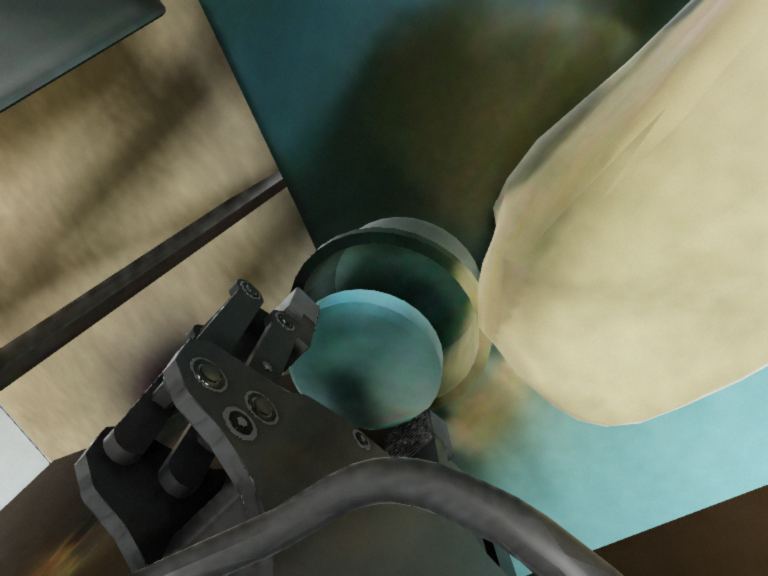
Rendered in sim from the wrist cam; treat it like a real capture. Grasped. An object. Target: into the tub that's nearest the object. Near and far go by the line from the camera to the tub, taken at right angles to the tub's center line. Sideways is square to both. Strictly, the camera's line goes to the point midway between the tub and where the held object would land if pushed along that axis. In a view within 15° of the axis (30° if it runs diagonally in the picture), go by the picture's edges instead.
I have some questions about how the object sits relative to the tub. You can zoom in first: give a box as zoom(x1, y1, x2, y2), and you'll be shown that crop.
zoom(220, 120, 640, 540)
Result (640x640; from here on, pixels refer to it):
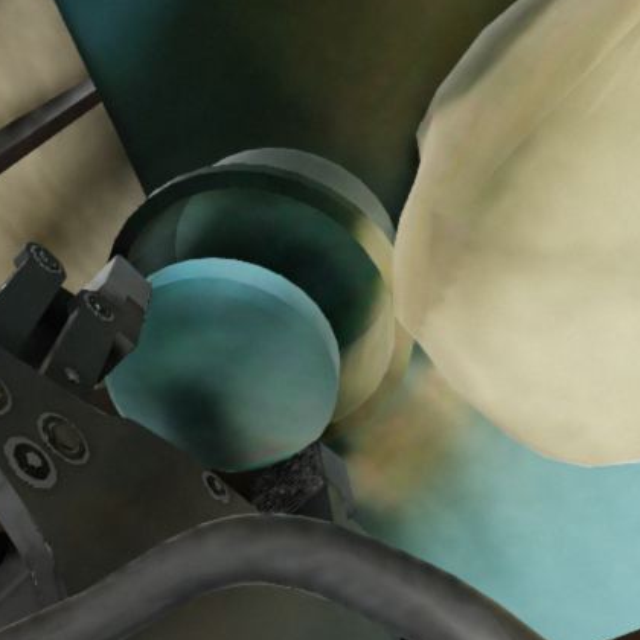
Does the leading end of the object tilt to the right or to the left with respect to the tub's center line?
Left
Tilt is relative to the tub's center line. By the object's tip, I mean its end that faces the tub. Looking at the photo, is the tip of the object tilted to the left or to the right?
To the left.
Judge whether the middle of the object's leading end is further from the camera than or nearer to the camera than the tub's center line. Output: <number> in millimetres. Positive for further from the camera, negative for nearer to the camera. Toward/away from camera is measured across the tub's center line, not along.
-9.8
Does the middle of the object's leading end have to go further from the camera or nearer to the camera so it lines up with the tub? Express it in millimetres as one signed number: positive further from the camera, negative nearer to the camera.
9.8
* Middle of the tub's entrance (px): [252, 318]
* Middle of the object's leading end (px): [226, 352]
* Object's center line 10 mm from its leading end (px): [217, 383]
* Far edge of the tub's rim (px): [203, 414]
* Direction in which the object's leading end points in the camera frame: [0.16, -0.48, 0.86]
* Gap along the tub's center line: 28.5 mm
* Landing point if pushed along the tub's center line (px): [263, 282]
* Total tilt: 6°
